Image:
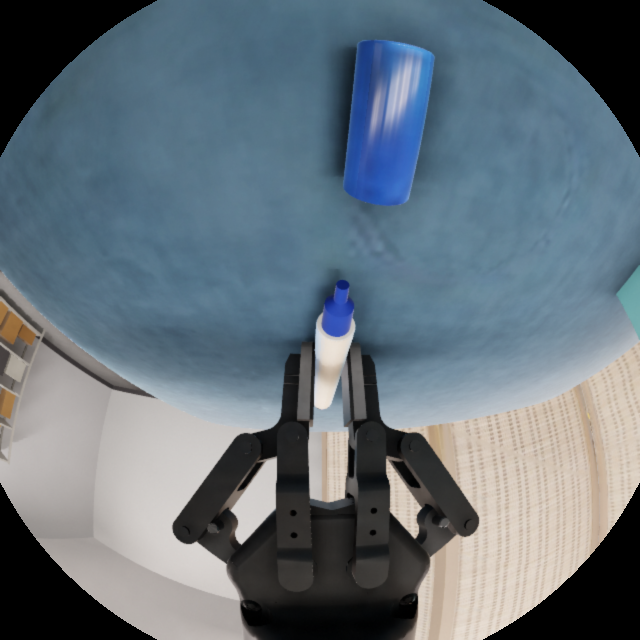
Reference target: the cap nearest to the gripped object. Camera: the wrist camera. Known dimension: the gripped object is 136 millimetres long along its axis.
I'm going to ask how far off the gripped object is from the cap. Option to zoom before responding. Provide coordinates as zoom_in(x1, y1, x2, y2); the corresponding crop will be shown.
zoom_in(250, 160, 460, 370)
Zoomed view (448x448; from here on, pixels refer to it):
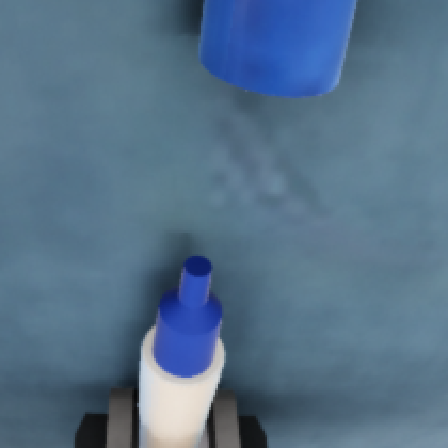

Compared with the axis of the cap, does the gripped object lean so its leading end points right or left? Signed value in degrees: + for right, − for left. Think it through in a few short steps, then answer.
Leading end at [198, 266]
50 mm back along its center line: [171, 418]
If it were straight, that would be at [176, 419]
The difference has a component of 4.9 px left
At about 4.55 px/mm, that's 4.9 / 4.55 = 1.1 mm
Its tail end leans asin(1.1 / 50) = 1° that way, so its leading end points right
=> 1

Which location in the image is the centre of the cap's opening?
[269, 63]

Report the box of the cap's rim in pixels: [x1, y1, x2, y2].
[203, 37, 333, 95]

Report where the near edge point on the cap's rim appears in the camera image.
[267, 93]

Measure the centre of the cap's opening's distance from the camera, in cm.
5.5 cm

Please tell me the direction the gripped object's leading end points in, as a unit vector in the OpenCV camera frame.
[0.04, -0.55, -0.83]

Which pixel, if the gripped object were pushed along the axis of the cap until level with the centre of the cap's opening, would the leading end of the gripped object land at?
[224, 56]
